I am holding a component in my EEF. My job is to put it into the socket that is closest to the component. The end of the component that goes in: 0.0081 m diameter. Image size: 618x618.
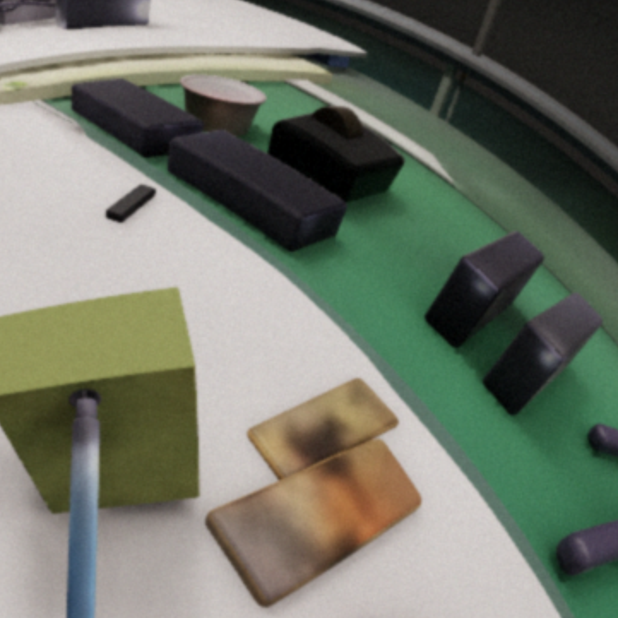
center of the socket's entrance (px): [85, 399]
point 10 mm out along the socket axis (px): [86, 426]
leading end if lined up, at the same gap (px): [85, 406]
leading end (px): [86, 401]
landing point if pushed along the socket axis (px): [86, 393]
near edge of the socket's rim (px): [84, 390]
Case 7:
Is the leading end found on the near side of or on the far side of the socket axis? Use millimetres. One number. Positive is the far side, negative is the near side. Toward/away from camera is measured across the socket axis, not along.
-2.7
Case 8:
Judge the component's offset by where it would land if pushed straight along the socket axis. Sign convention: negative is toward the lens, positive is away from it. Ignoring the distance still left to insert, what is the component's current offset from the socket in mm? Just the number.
-2.7
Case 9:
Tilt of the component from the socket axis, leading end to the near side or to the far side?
near side
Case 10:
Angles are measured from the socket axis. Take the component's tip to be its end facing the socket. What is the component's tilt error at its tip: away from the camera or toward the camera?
The tip is off by 19° toward the camera.
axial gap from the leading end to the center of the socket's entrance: 2.9 mm
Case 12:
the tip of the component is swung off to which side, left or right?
right
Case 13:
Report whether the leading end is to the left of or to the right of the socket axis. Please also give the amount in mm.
right, 0.5 mm
